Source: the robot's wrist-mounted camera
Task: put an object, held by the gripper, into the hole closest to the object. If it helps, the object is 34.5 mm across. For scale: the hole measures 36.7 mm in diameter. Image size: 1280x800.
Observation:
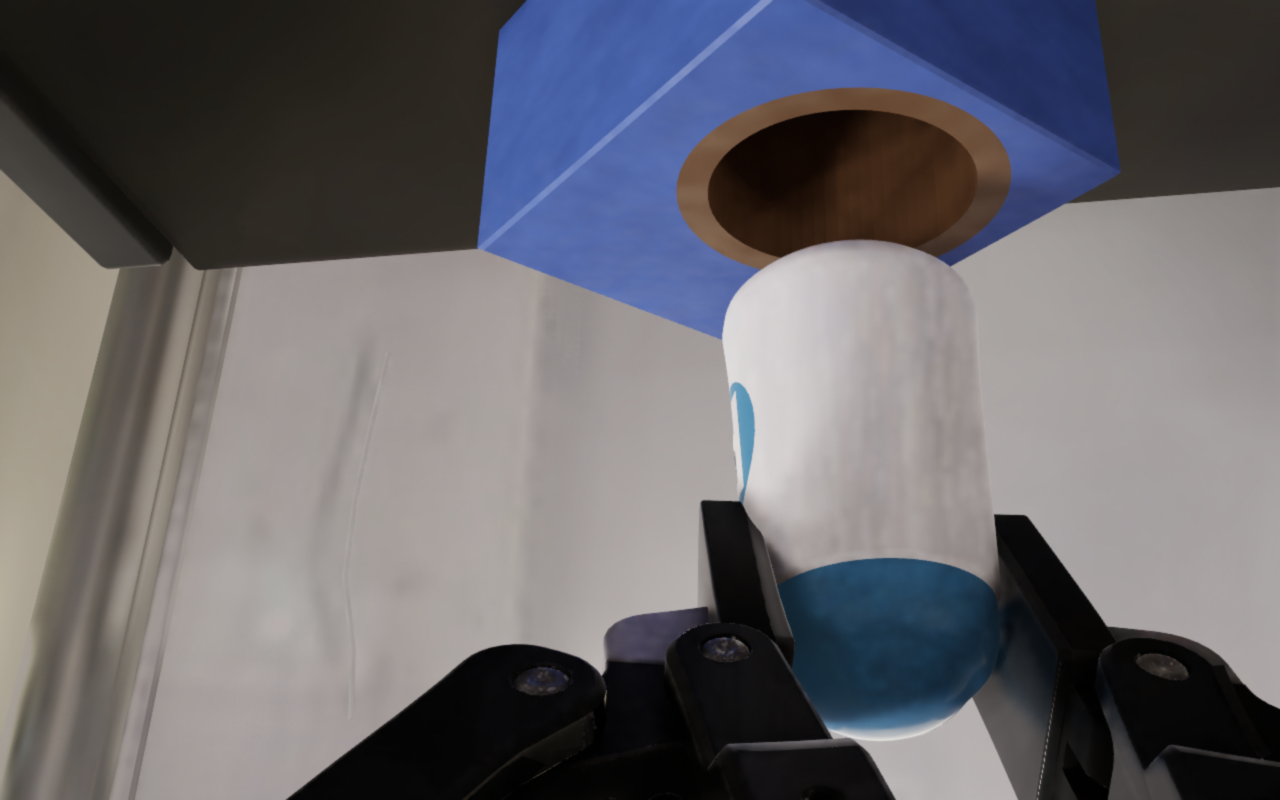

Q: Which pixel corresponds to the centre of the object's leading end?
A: [846, 311]

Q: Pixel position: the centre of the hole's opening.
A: [840, 193]

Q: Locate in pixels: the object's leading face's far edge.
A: [849, 380]

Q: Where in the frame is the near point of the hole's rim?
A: [837, 110]

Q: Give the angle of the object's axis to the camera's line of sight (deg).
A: 52°

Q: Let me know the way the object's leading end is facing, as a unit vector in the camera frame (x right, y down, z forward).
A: [0.01, -0.82, 0.57]

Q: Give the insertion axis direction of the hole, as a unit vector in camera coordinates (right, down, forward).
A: [0.03, -0.90, 0.43]

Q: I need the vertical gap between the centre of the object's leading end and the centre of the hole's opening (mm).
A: 14.2 mm

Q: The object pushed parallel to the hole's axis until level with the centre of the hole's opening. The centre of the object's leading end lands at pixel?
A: [843, 225]

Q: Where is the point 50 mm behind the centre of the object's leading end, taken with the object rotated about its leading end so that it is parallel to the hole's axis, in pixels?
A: [860, 668]

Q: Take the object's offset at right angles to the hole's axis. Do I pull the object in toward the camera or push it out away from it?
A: Pull it in toward the camera, 8.1 mm.

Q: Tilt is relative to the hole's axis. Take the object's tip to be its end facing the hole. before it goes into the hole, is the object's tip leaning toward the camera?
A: no

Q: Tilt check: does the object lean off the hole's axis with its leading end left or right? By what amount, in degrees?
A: left, 2°

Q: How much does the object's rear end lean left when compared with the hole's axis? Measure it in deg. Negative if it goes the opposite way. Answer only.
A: -2
